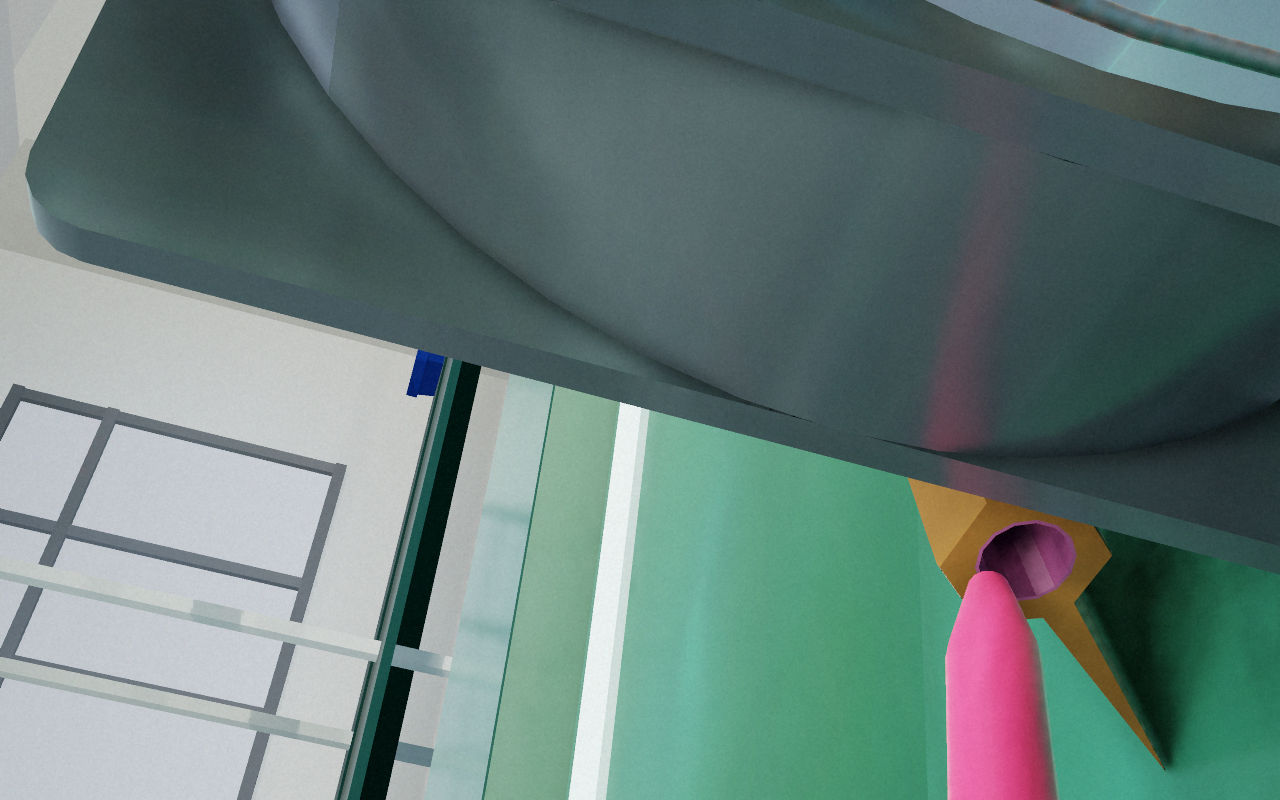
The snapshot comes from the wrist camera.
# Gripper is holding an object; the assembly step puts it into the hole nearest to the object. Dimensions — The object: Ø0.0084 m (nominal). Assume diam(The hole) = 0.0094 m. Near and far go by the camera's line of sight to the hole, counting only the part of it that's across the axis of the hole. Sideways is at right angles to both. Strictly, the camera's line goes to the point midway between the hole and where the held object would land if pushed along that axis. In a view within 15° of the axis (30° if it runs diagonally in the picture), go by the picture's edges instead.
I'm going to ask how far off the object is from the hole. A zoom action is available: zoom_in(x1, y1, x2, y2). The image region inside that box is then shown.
zoom_in(760, 390, 1160, 790)
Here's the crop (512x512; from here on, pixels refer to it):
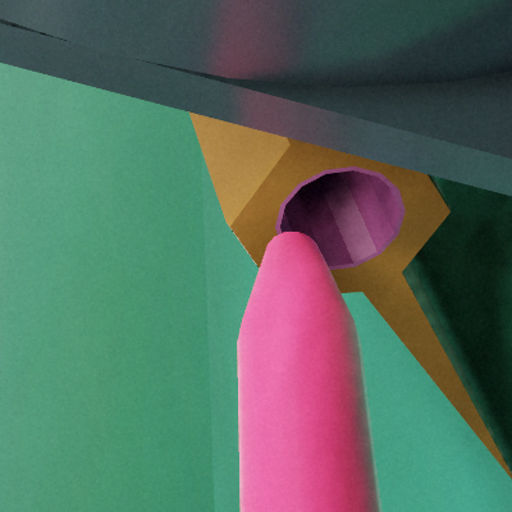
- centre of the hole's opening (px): (340, 219)
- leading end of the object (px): (292, 253)
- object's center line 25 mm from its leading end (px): (307, 468)
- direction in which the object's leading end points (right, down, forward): [0.19, -0.42, 0.89]
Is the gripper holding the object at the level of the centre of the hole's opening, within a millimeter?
no
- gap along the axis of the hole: 5.3 mm
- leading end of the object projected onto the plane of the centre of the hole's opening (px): (276, 211)
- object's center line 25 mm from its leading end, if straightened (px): (386, 499)
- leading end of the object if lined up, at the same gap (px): (358, 261)
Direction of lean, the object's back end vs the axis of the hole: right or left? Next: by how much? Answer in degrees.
left, 9°
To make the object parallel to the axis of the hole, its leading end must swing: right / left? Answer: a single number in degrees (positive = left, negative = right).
9
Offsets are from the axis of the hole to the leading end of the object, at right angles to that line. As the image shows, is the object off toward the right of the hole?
No
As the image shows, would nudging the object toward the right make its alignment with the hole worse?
No
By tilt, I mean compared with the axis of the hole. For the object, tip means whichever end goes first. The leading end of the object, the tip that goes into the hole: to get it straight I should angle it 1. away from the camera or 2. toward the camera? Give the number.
2
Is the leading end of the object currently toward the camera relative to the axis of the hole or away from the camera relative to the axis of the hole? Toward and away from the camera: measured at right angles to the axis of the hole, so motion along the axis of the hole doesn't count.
toward
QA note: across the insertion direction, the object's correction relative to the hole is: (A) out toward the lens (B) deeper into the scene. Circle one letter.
B
